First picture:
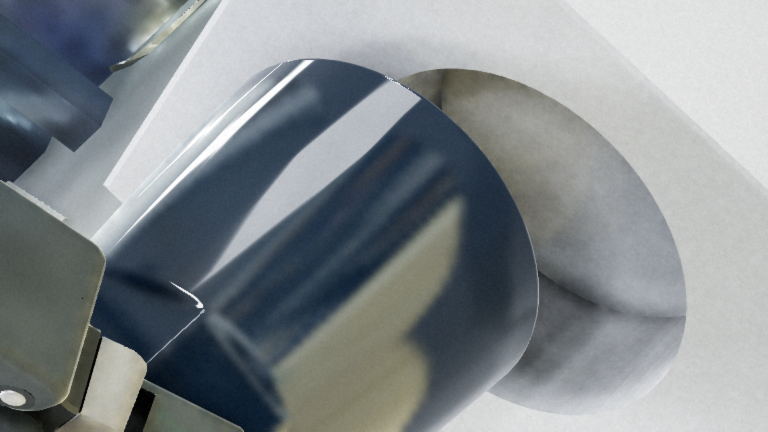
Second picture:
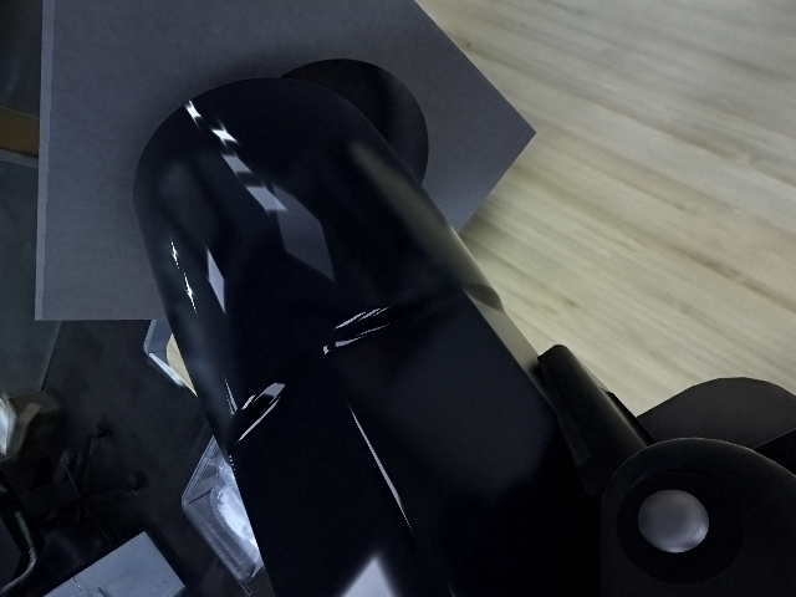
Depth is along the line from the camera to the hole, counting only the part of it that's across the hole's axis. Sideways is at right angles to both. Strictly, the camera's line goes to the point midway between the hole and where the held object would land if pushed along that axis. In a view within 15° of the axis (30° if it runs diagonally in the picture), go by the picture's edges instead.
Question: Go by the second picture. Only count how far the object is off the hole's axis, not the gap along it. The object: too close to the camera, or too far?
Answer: Too close

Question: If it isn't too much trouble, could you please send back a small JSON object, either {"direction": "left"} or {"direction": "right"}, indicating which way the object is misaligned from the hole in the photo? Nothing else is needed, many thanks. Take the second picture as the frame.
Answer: {"direction": "left"}

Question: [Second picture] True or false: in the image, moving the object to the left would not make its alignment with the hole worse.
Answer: False

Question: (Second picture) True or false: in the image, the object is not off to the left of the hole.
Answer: False
